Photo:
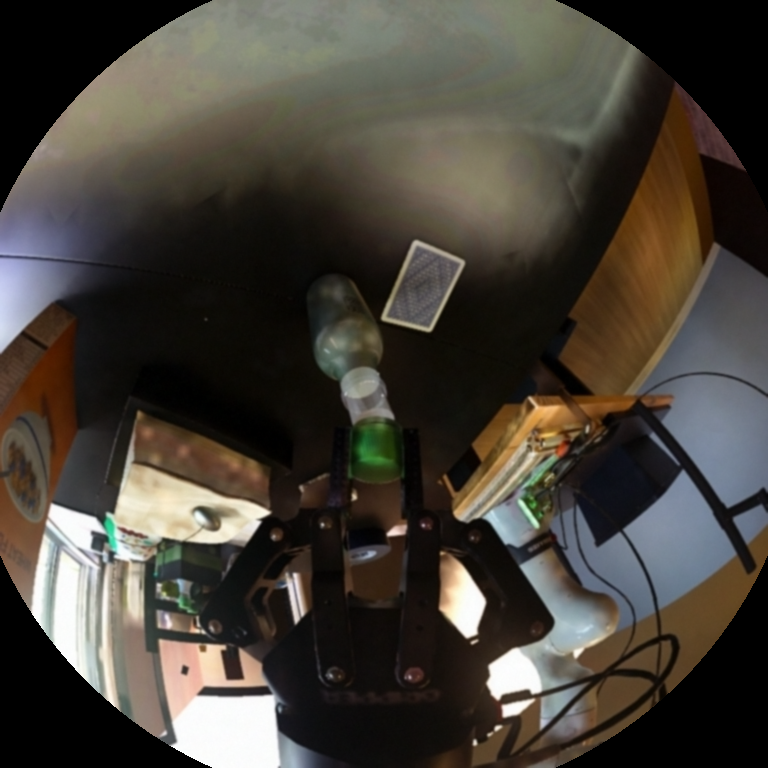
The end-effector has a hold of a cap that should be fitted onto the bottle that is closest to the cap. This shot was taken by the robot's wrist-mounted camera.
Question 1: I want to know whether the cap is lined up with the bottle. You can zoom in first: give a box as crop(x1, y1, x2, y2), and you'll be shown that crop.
crop(330, 370, 450, 490)
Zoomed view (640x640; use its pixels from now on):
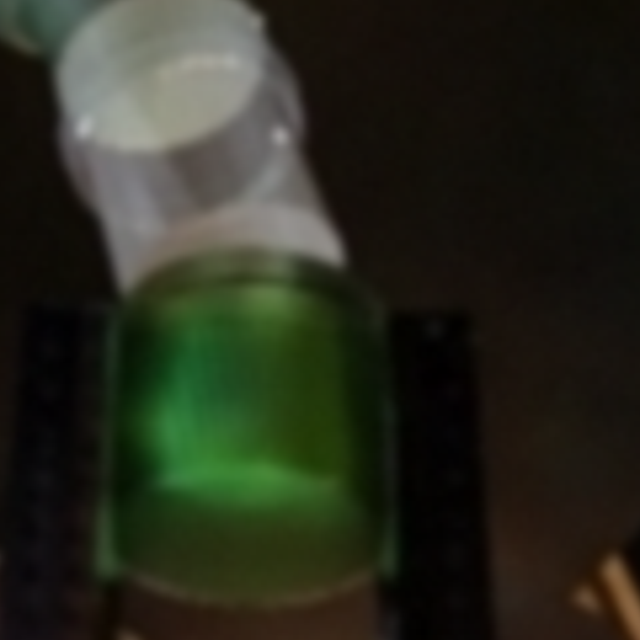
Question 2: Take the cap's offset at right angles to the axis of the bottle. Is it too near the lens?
No
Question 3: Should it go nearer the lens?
Yes
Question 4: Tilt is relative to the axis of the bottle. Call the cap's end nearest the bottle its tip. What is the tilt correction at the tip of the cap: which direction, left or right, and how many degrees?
Left, 17°
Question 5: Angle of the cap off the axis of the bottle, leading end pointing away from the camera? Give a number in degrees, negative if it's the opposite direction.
-1
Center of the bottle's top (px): [236, 285]
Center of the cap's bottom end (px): [252, 329]
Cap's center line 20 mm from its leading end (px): [248, 521]
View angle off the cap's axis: 55°
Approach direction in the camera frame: [-0.27, -0.63, 0.73]
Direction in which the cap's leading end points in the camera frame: [0.00, -0.71, 0.70]
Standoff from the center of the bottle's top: 3.8 mm
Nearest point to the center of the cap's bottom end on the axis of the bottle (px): [246, 314]
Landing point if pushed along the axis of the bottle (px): [241, 299]
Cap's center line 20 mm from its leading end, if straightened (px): [314, 504]
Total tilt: 17°
